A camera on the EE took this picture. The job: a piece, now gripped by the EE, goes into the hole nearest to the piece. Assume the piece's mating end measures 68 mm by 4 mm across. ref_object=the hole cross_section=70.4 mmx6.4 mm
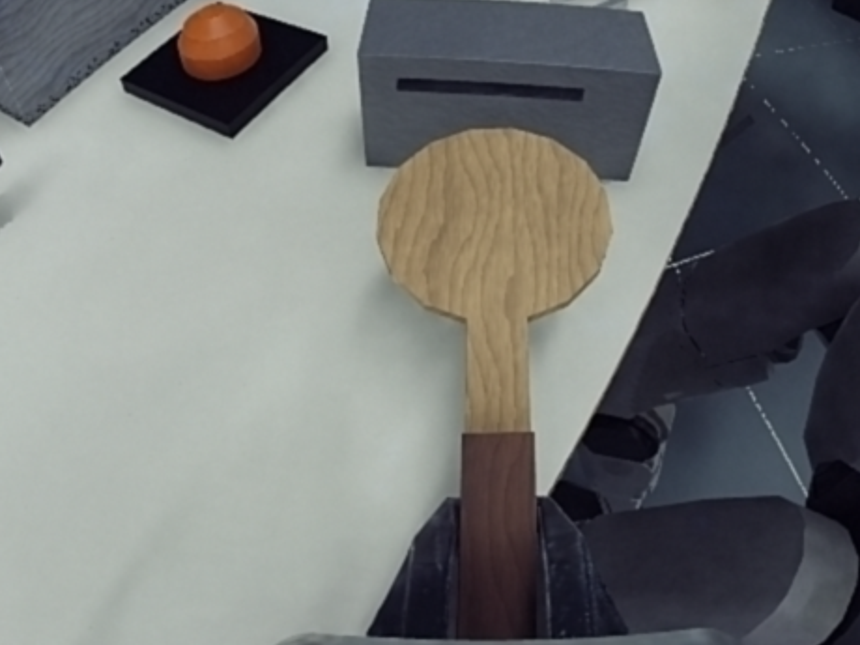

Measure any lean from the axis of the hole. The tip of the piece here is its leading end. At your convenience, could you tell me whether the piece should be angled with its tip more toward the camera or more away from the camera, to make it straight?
Away
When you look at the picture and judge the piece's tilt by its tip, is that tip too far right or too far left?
The tip is too far left.
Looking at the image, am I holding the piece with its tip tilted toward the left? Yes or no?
Yes
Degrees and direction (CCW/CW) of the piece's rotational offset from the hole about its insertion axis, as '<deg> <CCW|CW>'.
6 CCW
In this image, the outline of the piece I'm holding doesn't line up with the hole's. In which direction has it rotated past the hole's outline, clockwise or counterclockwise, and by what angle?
Counterclockwise, 6°.
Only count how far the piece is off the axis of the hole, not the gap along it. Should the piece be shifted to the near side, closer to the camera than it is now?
No
